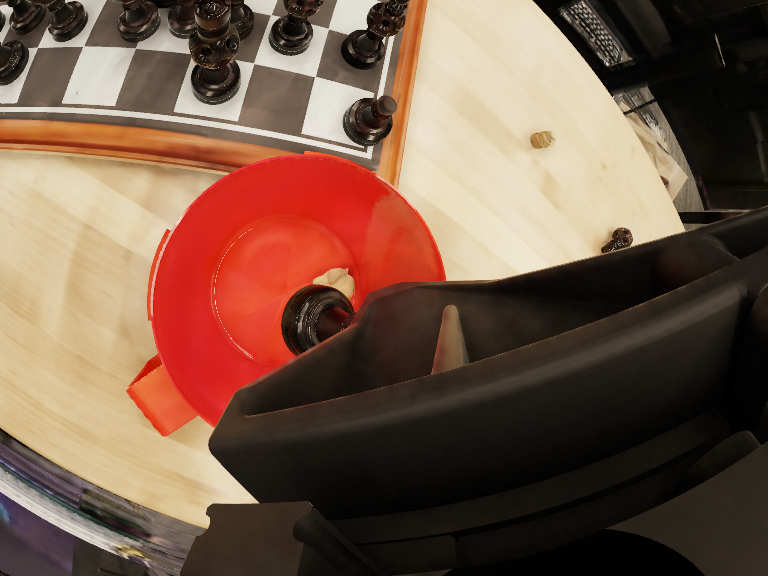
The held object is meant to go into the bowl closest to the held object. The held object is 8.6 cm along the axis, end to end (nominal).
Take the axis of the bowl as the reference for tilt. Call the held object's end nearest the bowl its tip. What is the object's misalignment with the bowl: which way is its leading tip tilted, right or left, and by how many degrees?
Left, 20 degrees
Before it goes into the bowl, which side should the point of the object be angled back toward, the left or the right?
It should be angled back toward the right.
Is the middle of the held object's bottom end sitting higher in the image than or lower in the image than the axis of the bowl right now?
Lower
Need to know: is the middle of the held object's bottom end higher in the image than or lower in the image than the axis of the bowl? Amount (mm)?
Lower, 1.2 mm
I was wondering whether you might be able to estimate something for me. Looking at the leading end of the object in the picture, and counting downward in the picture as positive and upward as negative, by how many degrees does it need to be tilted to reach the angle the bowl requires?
-3°
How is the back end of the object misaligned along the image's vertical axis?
Tilted up
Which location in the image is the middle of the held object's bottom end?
(314, 322)
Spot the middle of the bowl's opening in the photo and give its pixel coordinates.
(311, 314)
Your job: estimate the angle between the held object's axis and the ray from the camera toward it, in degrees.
33 deg
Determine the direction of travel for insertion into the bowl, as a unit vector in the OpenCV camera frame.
[-0.40, -0.11, 0.91]
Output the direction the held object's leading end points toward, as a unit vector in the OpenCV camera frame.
[-0.69, -0.04, 0.72]
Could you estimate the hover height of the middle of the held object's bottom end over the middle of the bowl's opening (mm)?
10.8 mm
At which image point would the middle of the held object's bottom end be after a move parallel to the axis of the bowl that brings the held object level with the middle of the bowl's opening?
(309, 317)
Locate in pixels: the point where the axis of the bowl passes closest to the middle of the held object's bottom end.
(317, 319)
